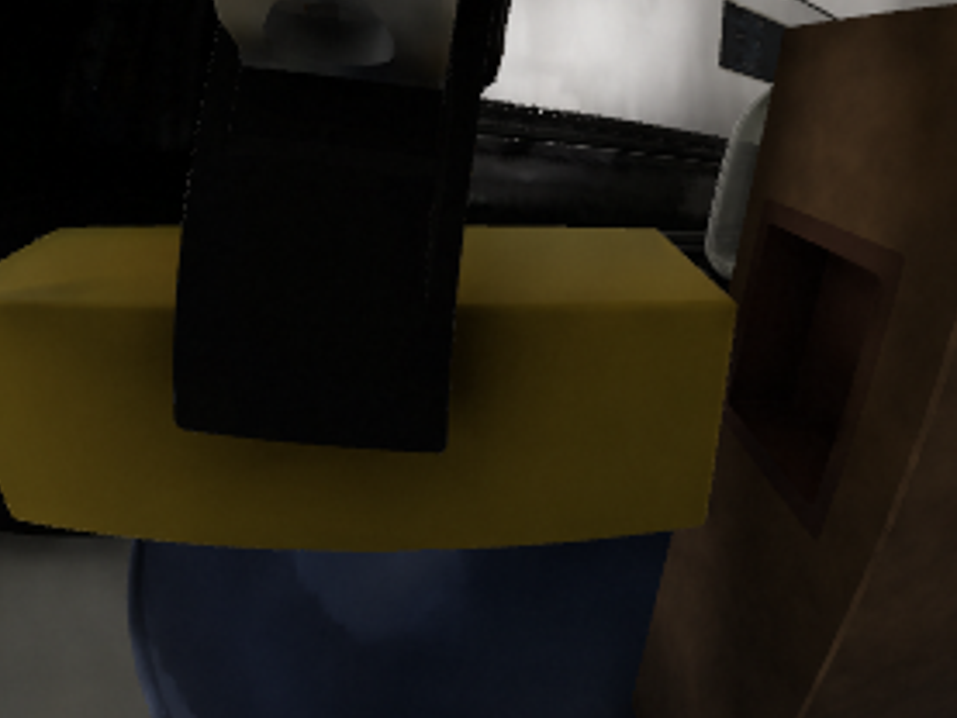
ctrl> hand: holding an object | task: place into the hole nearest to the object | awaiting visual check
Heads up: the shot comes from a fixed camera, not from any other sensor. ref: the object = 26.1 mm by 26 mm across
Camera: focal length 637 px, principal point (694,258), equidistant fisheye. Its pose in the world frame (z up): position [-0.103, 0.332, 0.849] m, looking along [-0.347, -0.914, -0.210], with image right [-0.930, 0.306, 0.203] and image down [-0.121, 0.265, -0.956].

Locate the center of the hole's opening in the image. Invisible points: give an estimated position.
(790,352)
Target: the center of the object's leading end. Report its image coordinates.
(680,367)
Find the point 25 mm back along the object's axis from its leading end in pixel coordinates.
(456,376)
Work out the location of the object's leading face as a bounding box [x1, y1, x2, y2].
[642, 227, 740, 528]
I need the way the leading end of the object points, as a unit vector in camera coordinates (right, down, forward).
[0.94, 0.00, 0.35]
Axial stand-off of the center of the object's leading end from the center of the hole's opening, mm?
14.8 mm
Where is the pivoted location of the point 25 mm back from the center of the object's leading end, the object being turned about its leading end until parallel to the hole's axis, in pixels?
(457,348)
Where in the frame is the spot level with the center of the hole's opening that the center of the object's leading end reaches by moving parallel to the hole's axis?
(793,373)
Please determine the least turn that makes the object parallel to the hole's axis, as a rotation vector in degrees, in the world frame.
[0, -7, -2]
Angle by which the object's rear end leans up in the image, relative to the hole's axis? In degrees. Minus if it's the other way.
-6.8
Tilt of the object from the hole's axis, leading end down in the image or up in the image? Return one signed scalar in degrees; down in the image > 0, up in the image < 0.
-6.8
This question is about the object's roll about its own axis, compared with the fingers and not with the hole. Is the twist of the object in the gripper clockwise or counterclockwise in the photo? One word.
clockwise
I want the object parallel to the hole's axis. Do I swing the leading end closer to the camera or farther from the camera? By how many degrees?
0.8° farther
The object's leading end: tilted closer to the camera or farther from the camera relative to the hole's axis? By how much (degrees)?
0.8° closer
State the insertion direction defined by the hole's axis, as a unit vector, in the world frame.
[-1.00, 0.00, 0.00]
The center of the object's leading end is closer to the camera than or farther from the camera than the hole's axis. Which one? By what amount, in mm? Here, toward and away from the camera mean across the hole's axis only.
1.0 mm closer
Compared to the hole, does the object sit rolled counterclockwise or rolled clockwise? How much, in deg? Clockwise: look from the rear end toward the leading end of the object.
2.7° clockwise
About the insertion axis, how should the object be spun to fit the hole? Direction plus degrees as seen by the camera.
CCW 2.7°
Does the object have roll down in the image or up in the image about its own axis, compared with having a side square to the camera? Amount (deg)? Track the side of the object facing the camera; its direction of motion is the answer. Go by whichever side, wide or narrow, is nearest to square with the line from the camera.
27.8° down
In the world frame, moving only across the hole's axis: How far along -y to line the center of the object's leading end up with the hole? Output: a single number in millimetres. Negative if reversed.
1.9
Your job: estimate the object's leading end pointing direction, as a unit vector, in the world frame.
[-0.99, -0.03, 0.12]
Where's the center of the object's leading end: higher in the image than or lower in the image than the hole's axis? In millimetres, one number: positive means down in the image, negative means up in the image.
2.6
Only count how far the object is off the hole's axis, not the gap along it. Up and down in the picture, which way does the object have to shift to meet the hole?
Up
